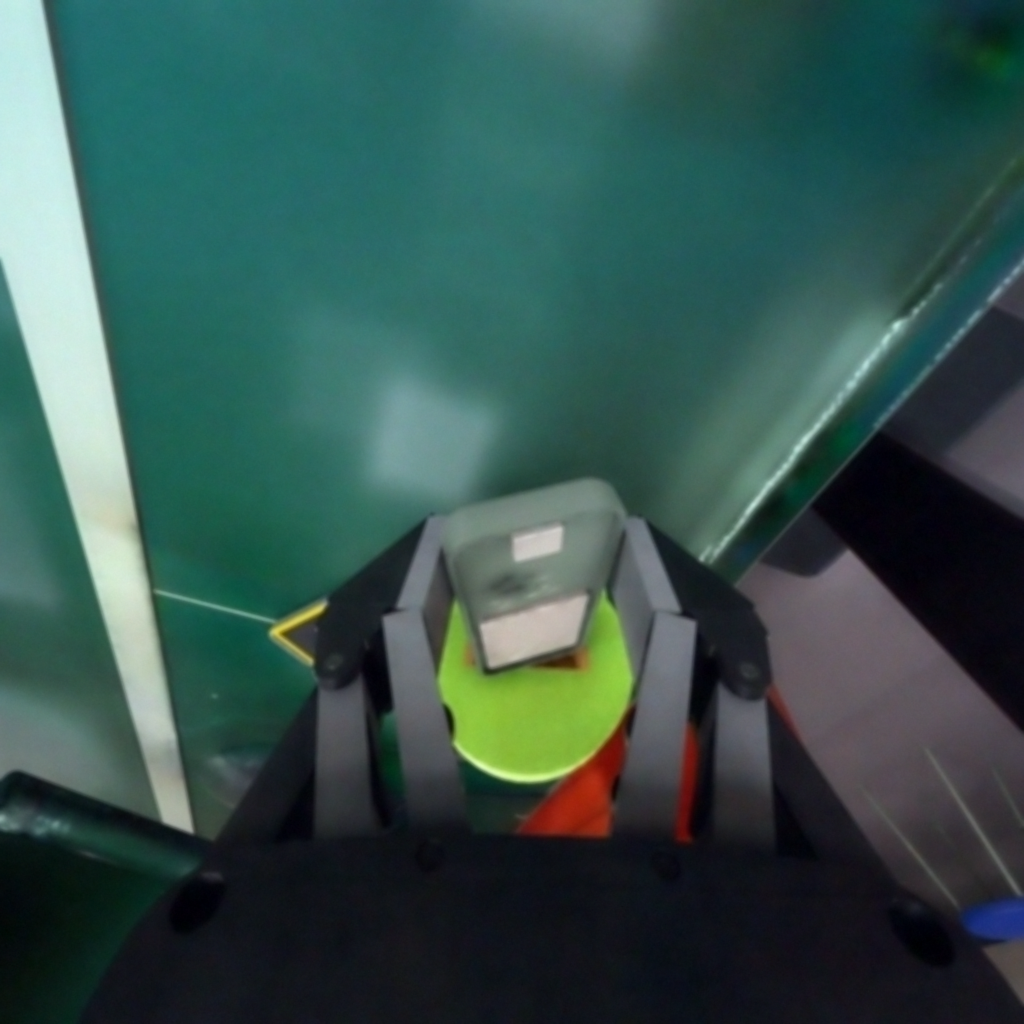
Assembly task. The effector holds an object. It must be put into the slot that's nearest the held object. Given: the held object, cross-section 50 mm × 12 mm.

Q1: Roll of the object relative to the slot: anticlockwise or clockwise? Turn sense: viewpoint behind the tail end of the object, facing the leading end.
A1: anticlockwise
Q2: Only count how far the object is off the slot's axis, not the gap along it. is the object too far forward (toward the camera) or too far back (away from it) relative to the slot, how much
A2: too far forward, 1.6 mm
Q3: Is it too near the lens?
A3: Yes
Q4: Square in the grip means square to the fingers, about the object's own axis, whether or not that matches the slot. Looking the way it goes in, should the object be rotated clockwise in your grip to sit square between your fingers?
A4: Yes
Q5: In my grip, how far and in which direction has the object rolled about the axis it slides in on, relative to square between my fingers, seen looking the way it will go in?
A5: 17° counterclockwise
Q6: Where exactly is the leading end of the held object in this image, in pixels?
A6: (529, 653)
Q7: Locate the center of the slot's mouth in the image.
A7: (527, 652)
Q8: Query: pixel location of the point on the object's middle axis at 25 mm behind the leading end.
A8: (529, 633)
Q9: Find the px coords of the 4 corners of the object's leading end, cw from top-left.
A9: (483, 653), (566, 630), (575, 652), (489, 677)
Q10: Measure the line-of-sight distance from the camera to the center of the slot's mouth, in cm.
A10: 21.7 cm
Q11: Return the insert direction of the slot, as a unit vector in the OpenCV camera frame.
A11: [0.02, 0.59, 0.80]
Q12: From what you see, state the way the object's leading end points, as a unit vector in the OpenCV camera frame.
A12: [0.02, 0.60, 0.80]
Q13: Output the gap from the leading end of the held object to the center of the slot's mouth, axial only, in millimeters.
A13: 4.6
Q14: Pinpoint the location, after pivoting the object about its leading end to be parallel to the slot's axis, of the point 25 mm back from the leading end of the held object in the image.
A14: (530, 633)
